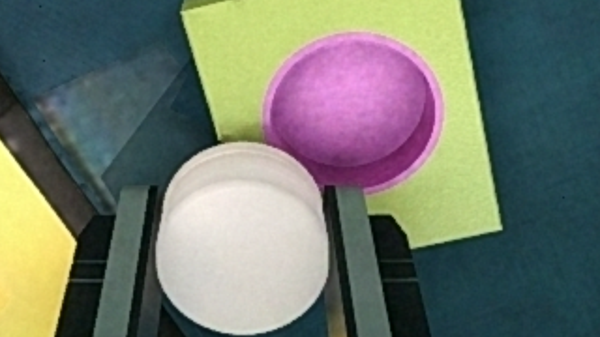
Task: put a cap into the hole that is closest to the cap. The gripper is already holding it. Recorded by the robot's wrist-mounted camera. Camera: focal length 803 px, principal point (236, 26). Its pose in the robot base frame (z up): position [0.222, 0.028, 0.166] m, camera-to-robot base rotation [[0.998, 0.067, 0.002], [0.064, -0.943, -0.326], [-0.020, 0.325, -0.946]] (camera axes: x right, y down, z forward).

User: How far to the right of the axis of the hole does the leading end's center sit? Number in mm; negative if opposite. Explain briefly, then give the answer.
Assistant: Leading end at (242, 215), hole at (352, 117)
Gap along the axis ≈ 14.0 mm
Pushed straight in, it lands at (243, 179)
Its miss has a component of 115.1 px left
Scale that way ≈ 4.71 px/mm
Offset = 115.1 / 4.71 = 24.4 mm
So: -24.4

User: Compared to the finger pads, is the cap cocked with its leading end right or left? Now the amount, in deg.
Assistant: 0°

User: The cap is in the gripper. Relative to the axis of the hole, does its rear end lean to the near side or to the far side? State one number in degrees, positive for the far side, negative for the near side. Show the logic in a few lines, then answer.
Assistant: Leading end at (242, 215)
10 mm back along its center line: (242, 242)
If it were straight, that would be at (242, 244)
The difference has a component of 2.3 px to the near side
At about 4.59 px/mm, that's 2.3 / 4.59 = 0.5 mm
Its rear end leans asin(0.5 / 10) = 3° that way, so its leading end points to the far side
So: -3

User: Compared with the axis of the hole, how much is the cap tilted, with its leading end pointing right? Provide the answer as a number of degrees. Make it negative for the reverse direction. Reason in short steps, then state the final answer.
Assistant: Leading end at (242, 215)
10 mm back along its center line: (242, 242)
If it were straight, that would be at (242, 244)
The difference has a component of 0.8 px right
At about 5.32 px/mm, that's 0.8 / 5.32 = 0.2 mm
Its rear end leans asin(0.2 / 10) = 1° that way, so its leading end points left
So: -1

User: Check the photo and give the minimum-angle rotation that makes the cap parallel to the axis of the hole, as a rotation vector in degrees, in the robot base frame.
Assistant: [3, 0, 0]

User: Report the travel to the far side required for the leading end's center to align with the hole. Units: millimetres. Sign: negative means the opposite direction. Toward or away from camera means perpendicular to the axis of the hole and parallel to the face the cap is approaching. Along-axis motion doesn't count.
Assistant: -12.2

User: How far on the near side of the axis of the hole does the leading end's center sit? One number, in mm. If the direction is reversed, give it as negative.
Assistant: -12.2

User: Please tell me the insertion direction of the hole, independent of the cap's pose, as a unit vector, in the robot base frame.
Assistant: [0.00, 0.00, -1.00]

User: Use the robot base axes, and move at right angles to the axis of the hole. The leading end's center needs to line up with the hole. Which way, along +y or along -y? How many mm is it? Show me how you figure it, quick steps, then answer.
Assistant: Move right ≈ 24.4 mm, along [0.98, 0.19, 0.00]
Move to the far side ≈ -12.2 mm, along [0.19, -0.98, 0.00]
y: 24.4 × 0.19 + -12.2 × -0.98 = 16.6 mm
So: 16.6 mm +y
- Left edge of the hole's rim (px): (270, 125)
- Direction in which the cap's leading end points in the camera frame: [0.01, -0.28, 0.96]
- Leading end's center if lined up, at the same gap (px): (361, 148)
